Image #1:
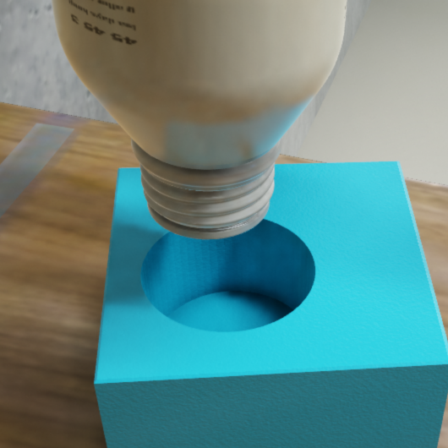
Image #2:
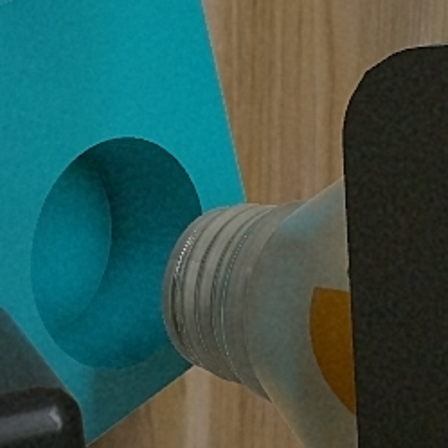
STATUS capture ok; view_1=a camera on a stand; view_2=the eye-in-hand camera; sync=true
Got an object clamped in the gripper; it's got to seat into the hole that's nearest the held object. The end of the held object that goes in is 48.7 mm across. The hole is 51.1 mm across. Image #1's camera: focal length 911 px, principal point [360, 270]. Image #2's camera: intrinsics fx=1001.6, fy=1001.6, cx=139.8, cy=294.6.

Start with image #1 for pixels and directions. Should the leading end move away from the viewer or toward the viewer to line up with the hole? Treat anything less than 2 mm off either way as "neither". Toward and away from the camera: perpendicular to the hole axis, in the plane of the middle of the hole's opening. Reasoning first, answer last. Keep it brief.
Image #1: leading end at [209, 203], hole at [229, 269]
Image #2: leading end at [220, 288], hole at [124, 255]
Let g be the gap along the axis, d the offset away from image #1's camera, and s the offset to the right in image #1
s ≈ -4.5 mm
In image #1 it looks 18.4 mm out along the axis: 0.74 g + 0.68 d + 0.01 s = 18.4
In image #2 it looks 20.2 mm out along the axis: 0.68 g - 0.6 d - 0.42 s = 20.2
Solving: g = 25.9 mm, d = -1.1 mm
Answer: neither
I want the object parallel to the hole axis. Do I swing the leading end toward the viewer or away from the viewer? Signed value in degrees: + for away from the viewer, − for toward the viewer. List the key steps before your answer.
Leading end at [209, 203]
50 mm back along its center line: [204, 34]
If it were straight, that would be at [198, 37]
The difference has a component of 2.9 px away from the viewer
At about 2.06 px/mm, that's 2.9 / 2.06 = 1.4 mm
Its back end leans asin(1.4 / 50) = 2° that way, so its leading end points toward the viewer
Answer: 2
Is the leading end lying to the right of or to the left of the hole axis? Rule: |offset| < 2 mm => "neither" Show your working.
Leading end at [209, 203], hole at [229, 269]
Gap along the axis ≈ 26.0 mm
Pushed straight in, it lands at [213, 272]
Its miss has a component of 15.6 px to the left
Scale that way ≈ 3.43 px/mm
Offset = 15.6 / 3.43 = 4.5 mm
Answer: left
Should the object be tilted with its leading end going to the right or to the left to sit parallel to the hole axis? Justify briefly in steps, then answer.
Leading end at [209, 203]
50 mm back along its center line: [204, 34]
If it were straight, that would be at [198, 37]
The difference has a component of 5.7 px to the right
At about 4.25 px/mm, that's 5.7 / 4.25 = 1.3 mm
Its back end leans asin(1.3 / 50) = 1° that way, so its leading end points to the left
Answer: right
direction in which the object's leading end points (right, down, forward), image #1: [-0.08, 0.76, 0.65]
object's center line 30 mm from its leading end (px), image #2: [339, 310]
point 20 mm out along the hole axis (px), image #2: [190, 267]
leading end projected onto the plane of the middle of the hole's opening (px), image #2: [133, 271]
